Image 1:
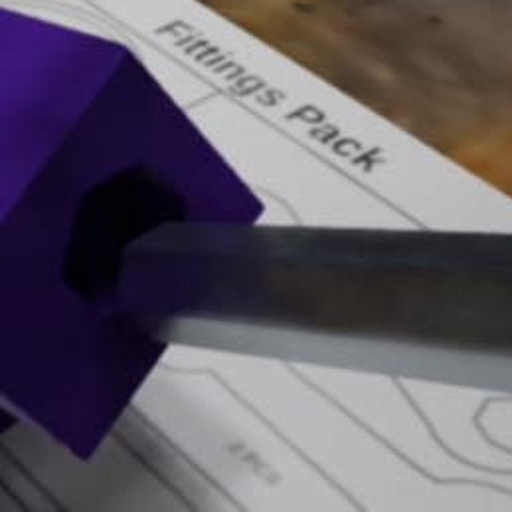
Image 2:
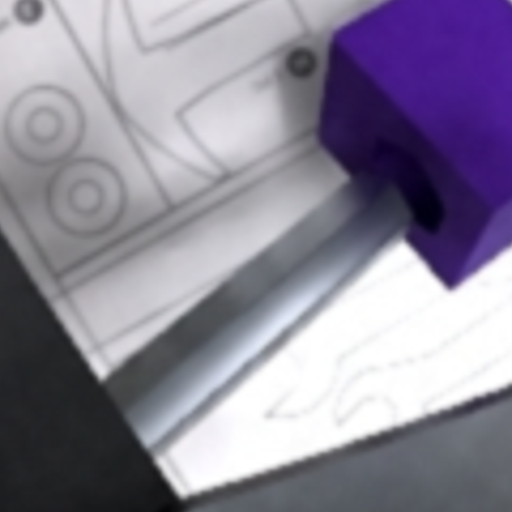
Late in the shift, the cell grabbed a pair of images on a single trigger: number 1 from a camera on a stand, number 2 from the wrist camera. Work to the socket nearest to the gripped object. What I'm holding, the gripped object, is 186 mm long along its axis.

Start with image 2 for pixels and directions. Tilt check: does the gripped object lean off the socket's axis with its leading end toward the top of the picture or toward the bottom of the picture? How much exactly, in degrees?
up, 5.0°

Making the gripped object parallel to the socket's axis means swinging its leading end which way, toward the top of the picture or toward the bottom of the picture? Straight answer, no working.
down

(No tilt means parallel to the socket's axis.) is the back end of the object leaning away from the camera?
no

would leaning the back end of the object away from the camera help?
yes

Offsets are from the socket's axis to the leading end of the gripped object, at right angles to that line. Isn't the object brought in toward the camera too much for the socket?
No

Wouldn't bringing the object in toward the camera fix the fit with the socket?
Yes
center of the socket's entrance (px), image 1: (126, 239)
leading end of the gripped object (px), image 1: (162, 281)
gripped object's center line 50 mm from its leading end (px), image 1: (399, 303)
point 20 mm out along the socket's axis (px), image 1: (213, 279)
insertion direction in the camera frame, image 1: [-0.62, -0.27, 0.74]
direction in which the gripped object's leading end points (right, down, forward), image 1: [-0.57, -0.02, 0.82]
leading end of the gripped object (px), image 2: (381, 205)
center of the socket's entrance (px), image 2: (407, 186)
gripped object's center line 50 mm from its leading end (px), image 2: (222, 341)
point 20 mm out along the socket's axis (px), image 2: (335, 236)
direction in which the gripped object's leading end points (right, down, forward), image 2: [0.69, -0.54, 0.49]
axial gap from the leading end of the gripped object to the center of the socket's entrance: 4.6 mm
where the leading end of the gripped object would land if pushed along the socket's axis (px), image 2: (397, 194)
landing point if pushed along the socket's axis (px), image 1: (143, 272)
